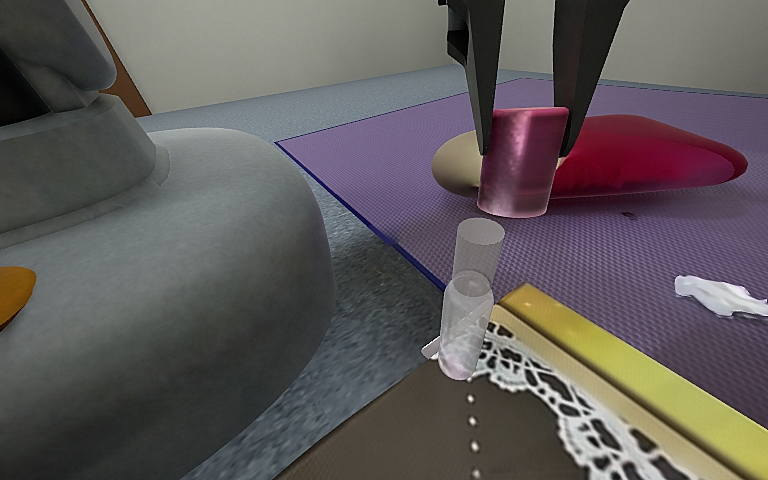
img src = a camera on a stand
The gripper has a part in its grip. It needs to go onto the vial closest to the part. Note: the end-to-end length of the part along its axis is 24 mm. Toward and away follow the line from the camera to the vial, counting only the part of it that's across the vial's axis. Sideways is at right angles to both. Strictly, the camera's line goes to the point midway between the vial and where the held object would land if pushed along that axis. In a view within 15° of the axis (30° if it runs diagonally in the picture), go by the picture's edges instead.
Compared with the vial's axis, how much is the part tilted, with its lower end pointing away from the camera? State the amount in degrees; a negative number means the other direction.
-13
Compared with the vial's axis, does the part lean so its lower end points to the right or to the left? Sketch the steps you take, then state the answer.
Lower end at [510, 206]
20 mm back along its center line: [524, 125]
If it were straight, that would be at [529, 129]
The difference has a component of 5.5 px to the left
At about 4.85 px/mm, that's 5.5 / 4.85 = 1.1 mm
Its back end leans asin(1.1 / 20) = 3° that way, so its lower end points to the right
Answer: Right
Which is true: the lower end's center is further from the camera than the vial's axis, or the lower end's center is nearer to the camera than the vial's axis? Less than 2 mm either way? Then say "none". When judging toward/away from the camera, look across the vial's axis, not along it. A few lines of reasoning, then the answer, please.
Lower end at [510, 206], vial at [480, 230]
Gap along the axis ≈ 6.2 mm
Pushed straight on, it lands at [505, 225]
Its miss has a component of 9.1 px further from the camera
Scale that way ≈ 2.07 px/mm
Offset = 9.1 / 2.07 = 4.4 mm
Answer: Further
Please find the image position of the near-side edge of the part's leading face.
[508, 217]
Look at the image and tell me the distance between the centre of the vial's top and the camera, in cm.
7.9 cm
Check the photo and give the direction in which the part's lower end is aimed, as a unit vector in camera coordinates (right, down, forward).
[0.04, 0.90, 0.44]
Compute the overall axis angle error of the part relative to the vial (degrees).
13°
